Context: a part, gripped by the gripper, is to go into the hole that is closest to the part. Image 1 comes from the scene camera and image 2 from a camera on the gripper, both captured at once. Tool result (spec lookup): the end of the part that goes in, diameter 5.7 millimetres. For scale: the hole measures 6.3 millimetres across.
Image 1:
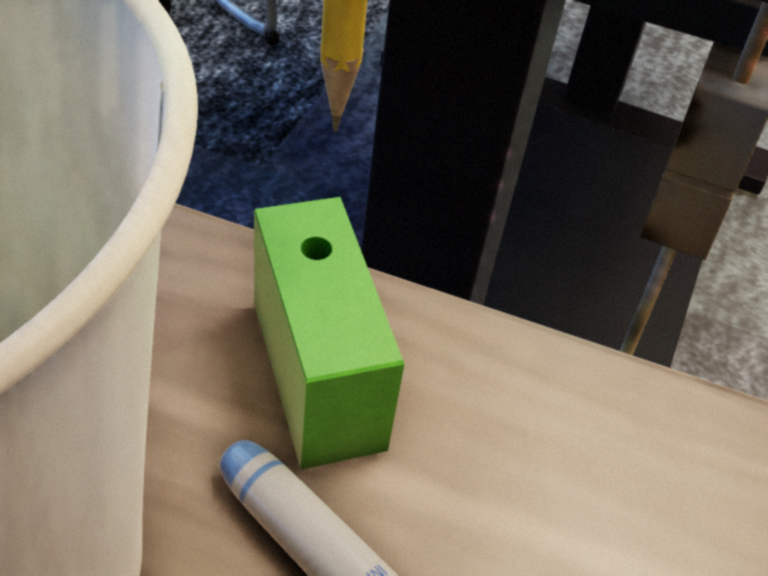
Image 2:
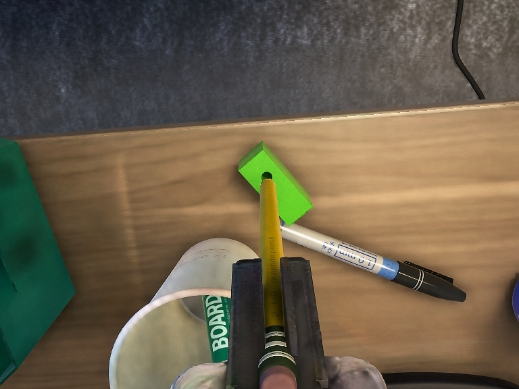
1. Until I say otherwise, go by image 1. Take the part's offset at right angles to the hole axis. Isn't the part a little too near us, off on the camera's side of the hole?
No
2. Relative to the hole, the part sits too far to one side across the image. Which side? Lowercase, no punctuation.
right
